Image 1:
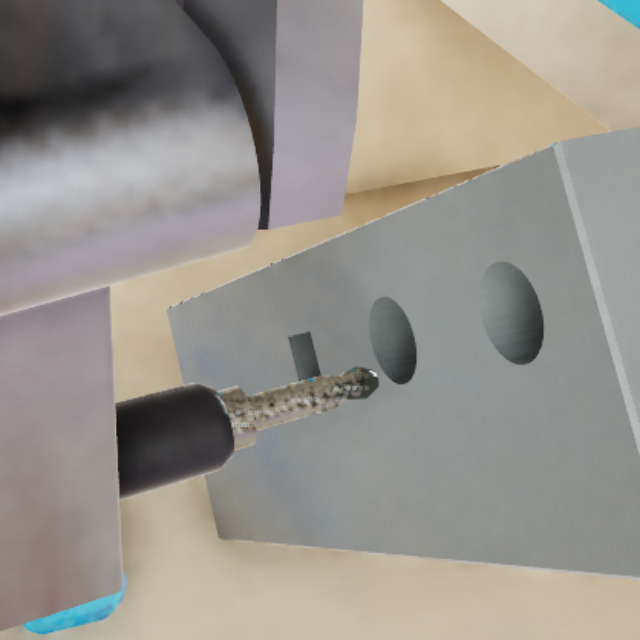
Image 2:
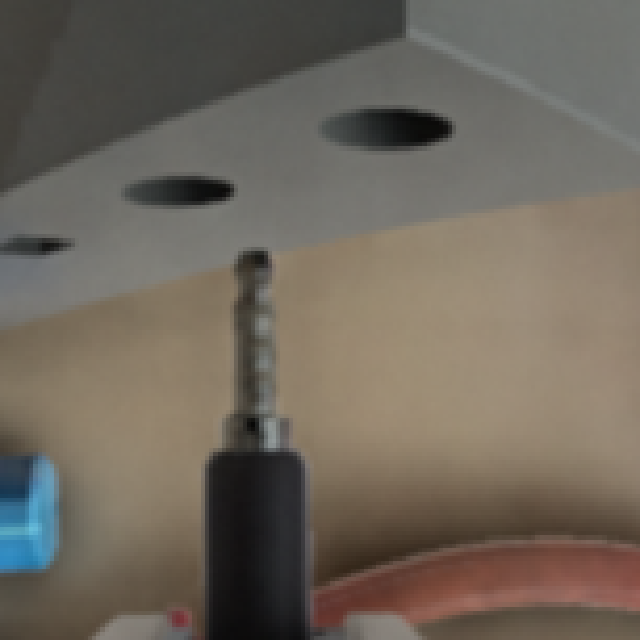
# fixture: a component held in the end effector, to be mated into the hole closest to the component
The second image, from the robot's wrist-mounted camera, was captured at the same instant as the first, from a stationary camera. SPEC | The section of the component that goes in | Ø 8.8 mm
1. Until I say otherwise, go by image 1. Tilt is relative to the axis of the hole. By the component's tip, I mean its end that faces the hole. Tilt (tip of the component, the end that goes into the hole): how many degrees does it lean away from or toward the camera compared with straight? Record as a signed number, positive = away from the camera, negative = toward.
-3°
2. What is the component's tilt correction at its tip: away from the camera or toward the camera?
The tip needs 3° away from the camera.
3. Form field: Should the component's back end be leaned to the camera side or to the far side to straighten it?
The back end should be leaned 3° to the camera side.
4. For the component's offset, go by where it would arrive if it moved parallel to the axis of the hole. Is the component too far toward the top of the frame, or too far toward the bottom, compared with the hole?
Too far toward the bottom
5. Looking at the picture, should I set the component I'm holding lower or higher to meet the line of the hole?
higher
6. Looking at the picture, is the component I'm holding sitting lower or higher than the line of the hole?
lower
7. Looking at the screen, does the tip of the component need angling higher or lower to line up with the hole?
Lower
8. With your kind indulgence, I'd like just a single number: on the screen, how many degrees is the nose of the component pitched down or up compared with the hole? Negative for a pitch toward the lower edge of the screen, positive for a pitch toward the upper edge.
+3°
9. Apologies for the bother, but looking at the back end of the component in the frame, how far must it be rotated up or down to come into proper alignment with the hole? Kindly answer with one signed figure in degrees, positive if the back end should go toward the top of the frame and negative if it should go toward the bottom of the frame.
+3°
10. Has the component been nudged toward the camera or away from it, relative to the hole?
Toward it
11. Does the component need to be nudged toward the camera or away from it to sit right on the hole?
Away from it
